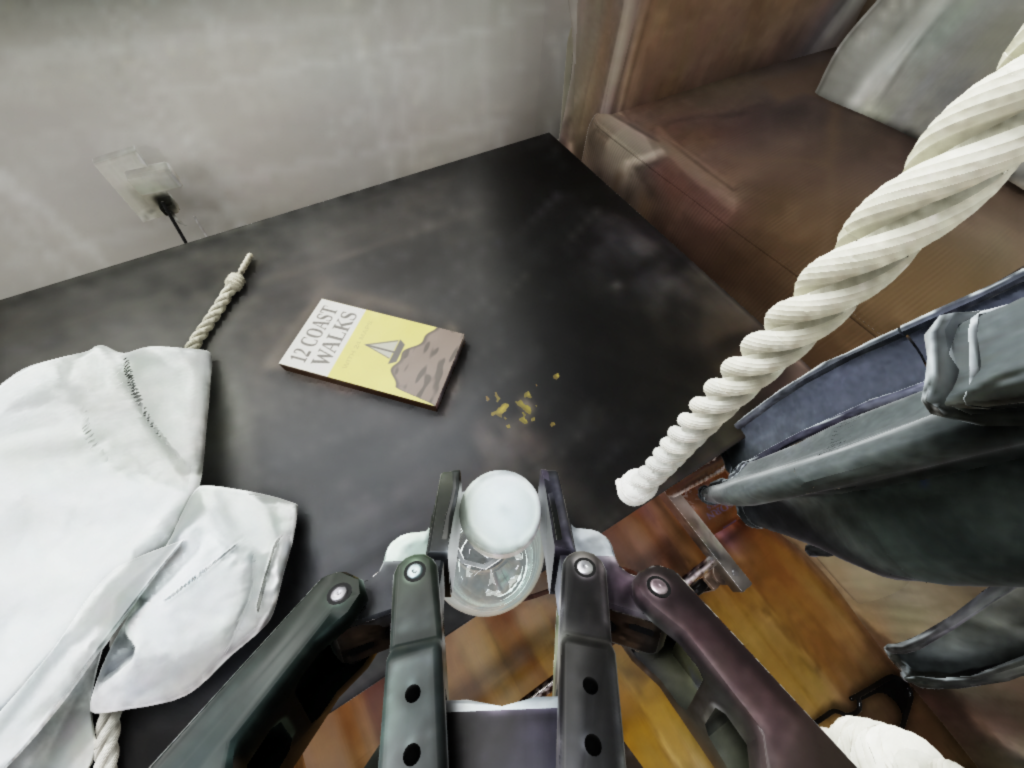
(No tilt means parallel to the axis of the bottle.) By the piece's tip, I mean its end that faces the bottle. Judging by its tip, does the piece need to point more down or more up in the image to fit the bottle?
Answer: up

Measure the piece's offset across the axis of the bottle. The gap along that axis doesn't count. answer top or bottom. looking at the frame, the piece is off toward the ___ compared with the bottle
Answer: top

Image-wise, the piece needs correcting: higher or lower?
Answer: Lower

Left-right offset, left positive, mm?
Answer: -7.6 mm

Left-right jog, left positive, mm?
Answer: 7.6 mm

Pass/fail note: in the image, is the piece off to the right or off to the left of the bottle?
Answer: Off to the right
